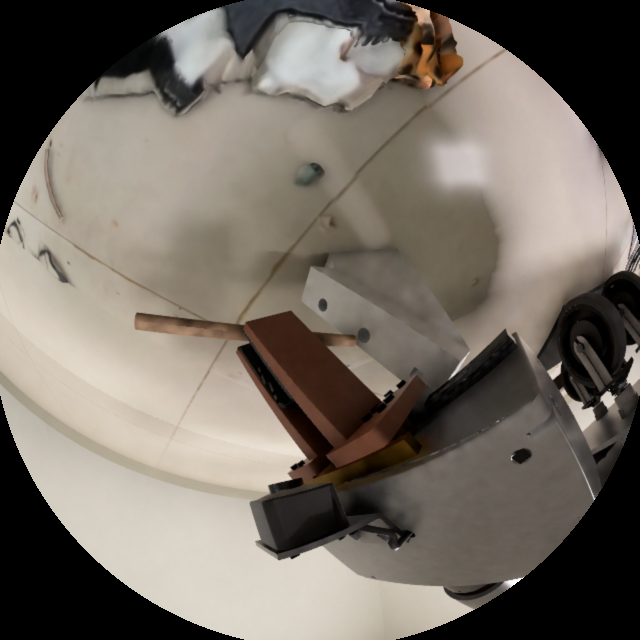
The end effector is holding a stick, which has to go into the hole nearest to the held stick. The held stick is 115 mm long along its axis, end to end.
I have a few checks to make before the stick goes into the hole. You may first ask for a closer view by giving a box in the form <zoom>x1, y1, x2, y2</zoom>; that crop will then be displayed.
<zoom>320, 310, 420, 410</zoom>
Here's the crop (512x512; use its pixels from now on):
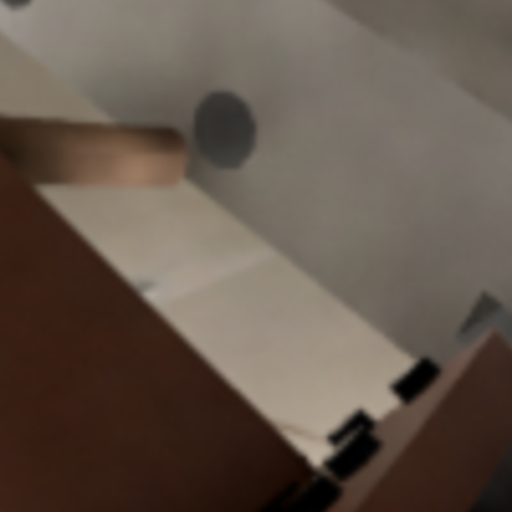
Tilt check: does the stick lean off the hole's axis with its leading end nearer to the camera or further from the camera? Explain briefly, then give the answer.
If it were straight, the stick would be seen about 41° from end-on
It's seen about 50° from end-on
Its tail end leans 50 - 41 = 9° further from the camera, so its leading end points nearer to the camera
Final answer: Nearer
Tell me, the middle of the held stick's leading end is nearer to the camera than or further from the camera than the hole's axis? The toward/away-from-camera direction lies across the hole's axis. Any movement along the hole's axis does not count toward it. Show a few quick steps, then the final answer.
Leading end at [169, 156], hole at [224, 130]
Gap along the axis ≈ 2.8 mm
Pushed straight in, it lands at [184, 153]
Its miss has a component of 44.4 px further from the camera
Scale that way ≈ 6.67 px/mm
Offset = 44.4 / 6.67 = 6.7 mm
Final answer: Further
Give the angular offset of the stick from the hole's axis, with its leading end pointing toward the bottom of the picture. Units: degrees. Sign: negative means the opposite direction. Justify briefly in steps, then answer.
Leading end at [169, 156]
10 mm back along its center line: [100, 152]
If it were straight, that would be at [111, 170]
The difference has a component of 19.3 px toward the top of the picture
At about 8.99 px/mm, that's 19.3 / 8.99 = 2.1 mm
Its tail end leans asin(2.1 / 10) = 12° that way, so its leading end points toward the bottom of the picture
Final answer: 12
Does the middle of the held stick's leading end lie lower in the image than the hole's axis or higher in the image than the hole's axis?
Lower
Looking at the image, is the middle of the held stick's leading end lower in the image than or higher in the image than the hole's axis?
Lower
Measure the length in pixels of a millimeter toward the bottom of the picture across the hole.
8.7
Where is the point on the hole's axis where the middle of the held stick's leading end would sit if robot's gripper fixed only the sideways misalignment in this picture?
[209, 133]
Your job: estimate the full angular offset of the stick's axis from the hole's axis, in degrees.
15
